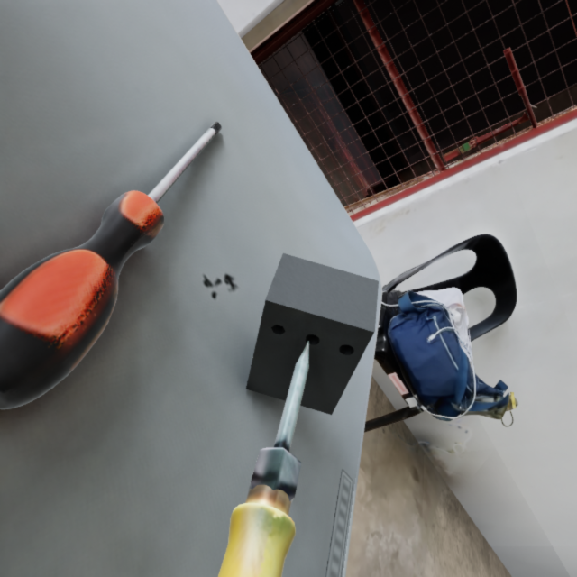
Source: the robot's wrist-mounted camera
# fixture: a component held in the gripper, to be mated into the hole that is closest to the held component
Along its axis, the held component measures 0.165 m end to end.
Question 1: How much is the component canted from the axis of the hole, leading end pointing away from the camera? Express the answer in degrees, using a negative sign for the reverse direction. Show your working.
If it were straight, the component would be seen about 49° from end-on
It's seen about 44° from end-on
Its back end leans 49 - 44 = 5° closer to the camera, so its leading end points farther from the camera
Answer: 5
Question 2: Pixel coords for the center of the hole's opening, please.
x=312, y=339
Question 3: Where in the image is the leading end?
x=307, y=344
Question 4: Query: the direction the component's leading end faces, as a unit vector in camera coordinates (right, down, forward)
[0.21, -0.58, 0.79]
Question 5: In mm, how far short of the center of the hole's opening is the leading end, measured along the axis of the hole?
3.4 mm
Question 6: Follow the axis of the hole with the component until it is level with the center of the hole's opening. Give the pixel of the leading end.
x=308, y=339
